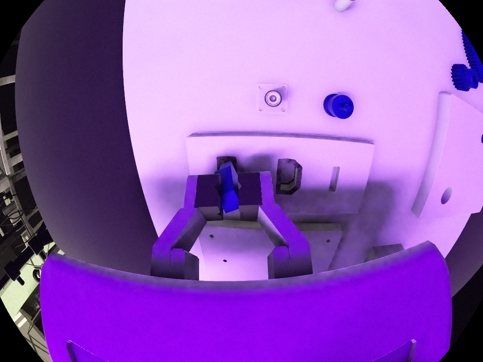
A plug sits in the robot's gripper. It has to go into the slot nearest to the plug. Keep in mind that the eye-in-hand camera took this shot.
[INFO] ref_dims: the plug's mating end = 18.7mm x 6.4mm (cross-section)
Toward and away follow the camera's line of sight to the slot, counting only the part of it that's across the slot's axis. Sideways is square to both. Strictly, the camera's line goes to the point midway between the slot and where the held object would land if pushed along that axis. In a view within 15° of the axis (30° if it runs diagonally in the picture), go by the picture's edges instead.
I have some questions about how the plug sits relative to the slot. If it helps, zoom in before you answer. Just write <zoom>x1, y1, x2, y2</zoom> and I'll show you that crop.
<zoom>200, 130, 300, 230</zoom>
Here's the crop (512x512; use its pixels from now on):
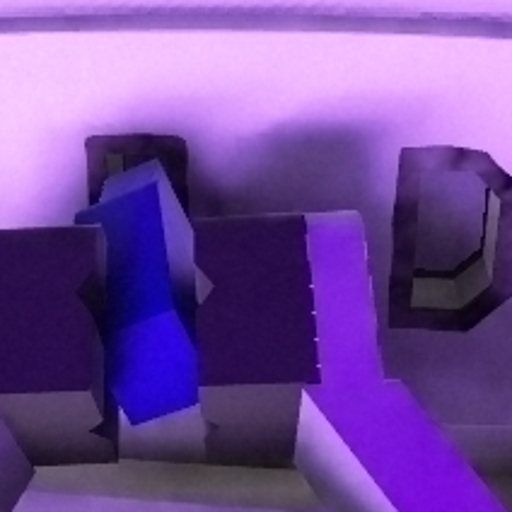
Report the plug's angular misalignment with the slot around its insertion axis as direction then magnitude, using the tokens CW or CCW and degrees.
CCW 22
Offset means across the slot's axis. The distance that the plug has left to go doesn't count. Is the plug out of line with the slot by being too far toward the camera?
Yes
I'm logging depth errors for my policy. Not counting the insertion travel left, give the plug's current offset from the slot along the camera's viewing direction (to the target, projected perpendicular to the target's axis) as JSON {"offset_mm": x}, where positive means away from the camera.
{"offset_mm": -2.6}
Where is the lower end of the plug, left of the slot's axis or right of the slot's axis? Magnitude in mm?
3.2 mm right
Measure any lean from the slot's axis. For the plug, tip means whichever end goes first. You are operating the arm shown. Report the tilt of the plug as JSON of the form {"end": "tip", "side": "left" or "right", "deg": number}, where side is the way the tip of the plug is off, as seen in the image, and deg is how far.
{"end": "tip", "side": "left", "deg": 7}
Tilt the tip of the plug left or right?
Right
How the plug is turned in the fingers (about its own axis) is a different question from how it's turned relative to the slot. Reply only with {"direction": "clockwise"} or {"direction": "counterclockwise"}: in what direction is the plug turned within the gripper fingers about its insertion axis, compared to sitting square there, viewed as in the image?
{"direction": "counterclockwise"}
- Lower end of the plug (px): (166, 239)
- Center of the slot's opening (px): (140, 231)
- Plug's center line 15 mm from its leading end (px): (159, 304)
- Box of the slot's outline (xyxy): [103, 152, 174, 304]
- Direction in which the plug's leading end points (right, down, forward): [0.00, -0.45, 0.89]
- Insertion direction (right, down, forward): [0.13, -0.44, 0.89]
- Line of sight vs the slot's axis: 27°
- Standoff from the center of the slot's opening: 4.2 mm
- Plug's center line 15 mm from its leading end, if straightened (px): (140, 302)
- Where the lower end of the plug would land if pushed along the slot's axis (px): (172, 224)
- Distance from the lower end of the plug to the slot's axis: 4.1 mm
